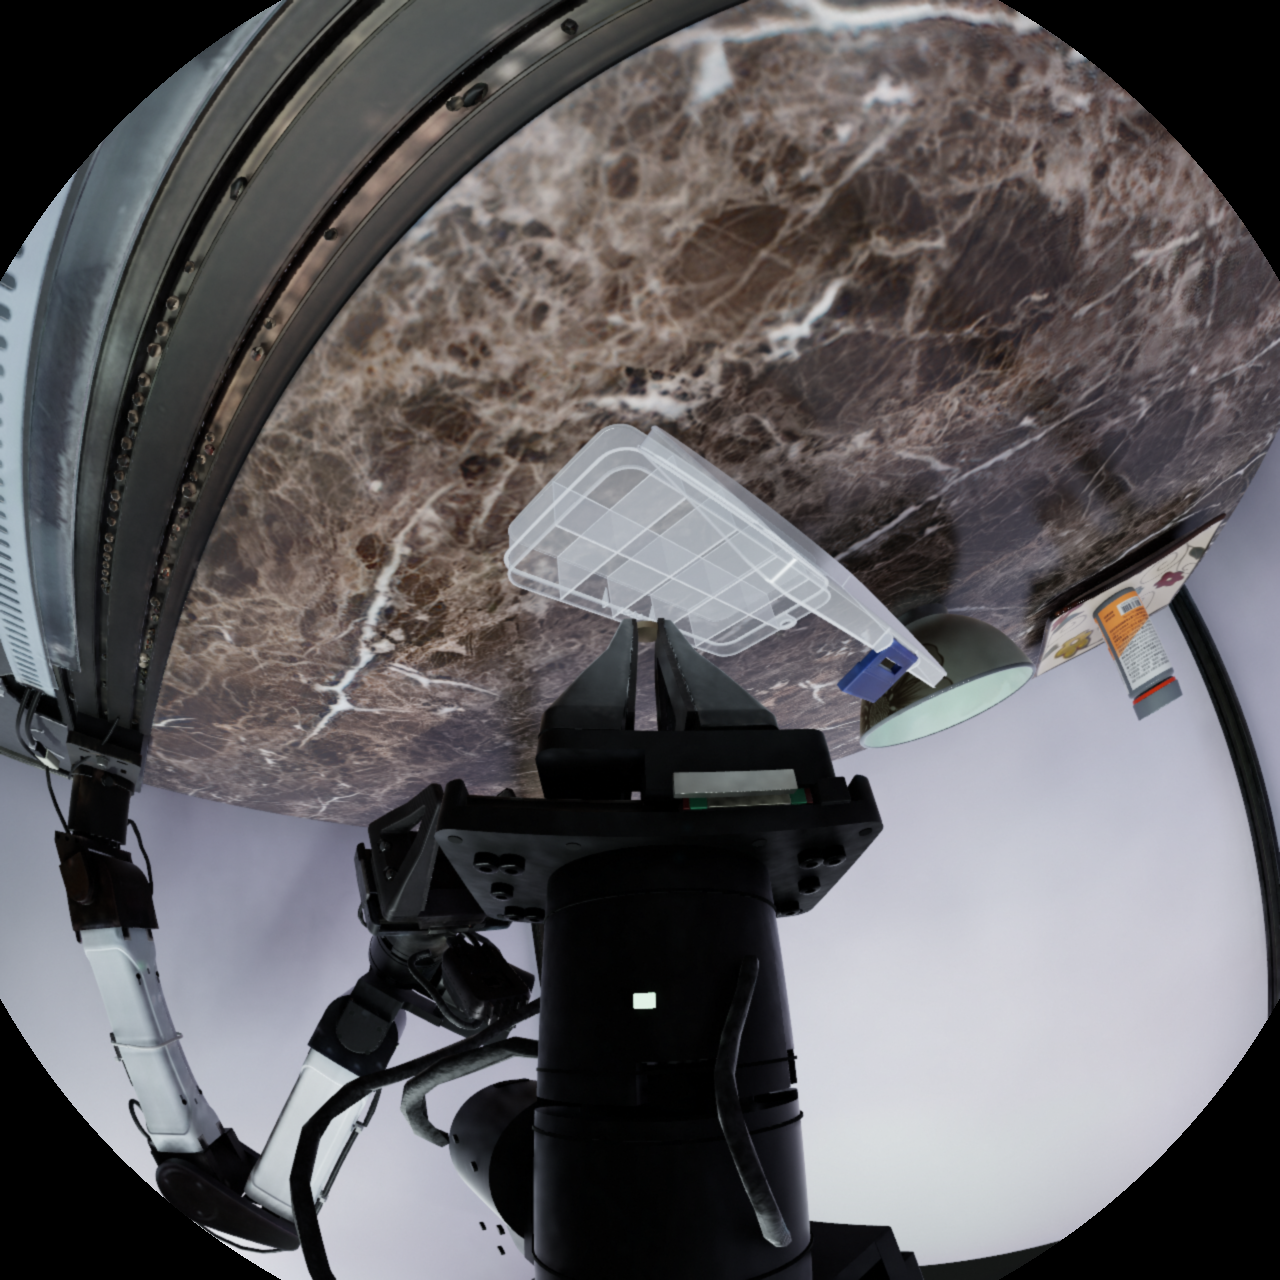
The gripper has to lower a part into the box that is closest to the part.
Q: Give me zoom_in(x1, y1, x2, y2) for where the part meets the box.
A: zoom_in(560, 520, 770, 730)
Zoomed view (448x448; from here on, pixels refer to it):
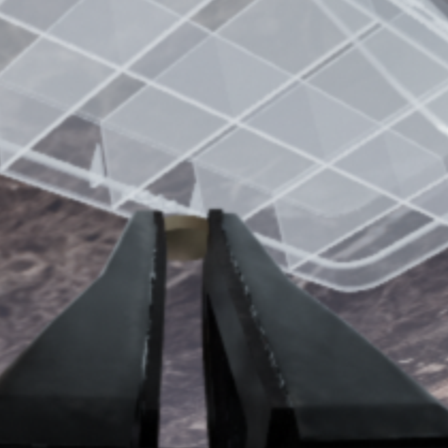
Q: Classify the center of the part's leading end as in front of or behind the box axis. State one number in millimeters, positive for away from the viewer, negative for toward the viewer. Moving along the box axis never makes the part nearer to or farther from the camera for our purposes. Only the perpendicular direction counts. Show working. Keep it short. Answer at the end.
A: Leading end at [184, 224], box at [220, 187]
Gap along the axis ≈ 4.8 mm
Pushed straight in, it lands at [179, 202]
Its miss has a component of 6.4 px away from the viewer
Scale that way ≈ 2.86 px/mm
Offset = 6.4 / 2.86 = 2.2 mm
So: +2.2
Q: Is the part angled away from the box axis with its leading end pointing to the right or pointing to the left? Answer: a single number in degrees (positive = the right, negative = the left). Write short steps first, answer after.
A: Leading end at [184, 224]
10 mm back along its center line: [184, 273]
If it were straight, that would be at [193, 273]
The difference has a component of 8.5 px to the left
At about 5.69 px/mm, that's 8.5 / 5.69 = 1.5 mm
Its back end leans asin(1.5 / 10) = 9° that way, so its leading end points to the right
So: +9
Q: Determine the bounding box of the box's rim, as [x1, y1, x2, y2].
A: [115, 123, 324, 240]
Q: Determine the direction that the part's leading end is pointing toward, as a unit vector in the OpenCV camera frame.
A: [-0.01, -0.88, 0.48]
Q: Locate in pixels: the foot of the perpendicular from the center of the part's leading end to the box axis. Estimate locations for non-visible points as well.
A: [225, 209]
